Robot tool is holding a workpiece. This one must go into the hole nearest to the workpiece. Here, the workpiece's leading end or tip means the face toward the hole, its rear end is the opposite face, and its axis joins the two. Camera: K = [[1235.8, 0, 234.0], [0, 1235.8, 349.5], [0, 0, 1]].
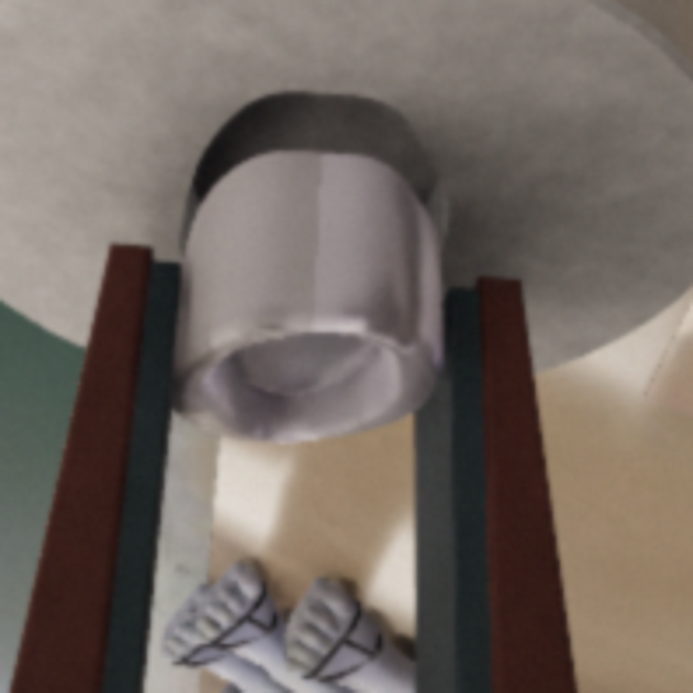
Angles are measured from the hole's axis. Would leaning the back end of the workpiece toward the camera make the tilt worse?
No

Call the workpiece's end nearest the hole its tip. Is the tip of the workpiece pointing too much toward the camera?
Yes

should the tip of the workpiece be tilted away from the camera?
yes
